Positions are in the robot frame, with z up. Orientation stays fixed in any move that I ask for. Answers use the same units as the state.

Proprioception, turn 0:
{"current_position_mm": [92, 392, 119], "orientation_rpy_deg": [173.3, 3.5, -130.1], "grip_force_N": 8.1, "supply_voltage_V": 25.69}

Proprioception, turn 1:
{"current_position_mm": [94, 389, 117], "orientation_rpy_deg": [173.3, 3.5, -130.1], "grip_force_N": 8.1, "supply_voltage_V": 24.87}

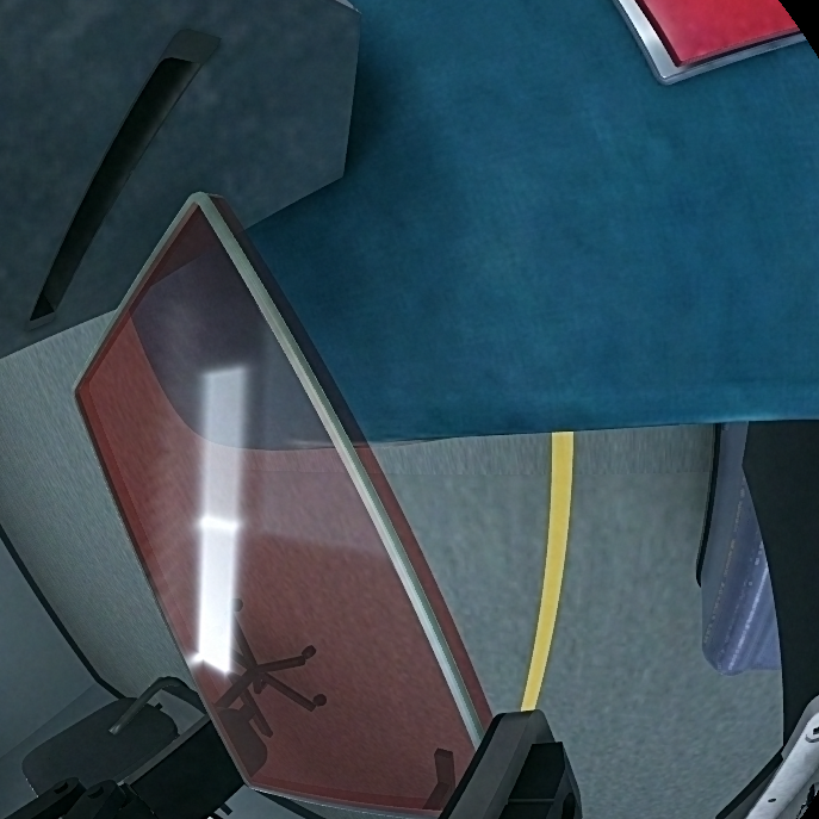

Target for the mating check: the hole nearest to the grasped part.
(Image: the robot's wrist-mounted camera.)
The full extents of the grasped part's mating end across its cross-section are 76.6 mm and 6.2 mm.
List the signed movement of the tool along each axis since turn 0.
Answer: [2, -3, -2]
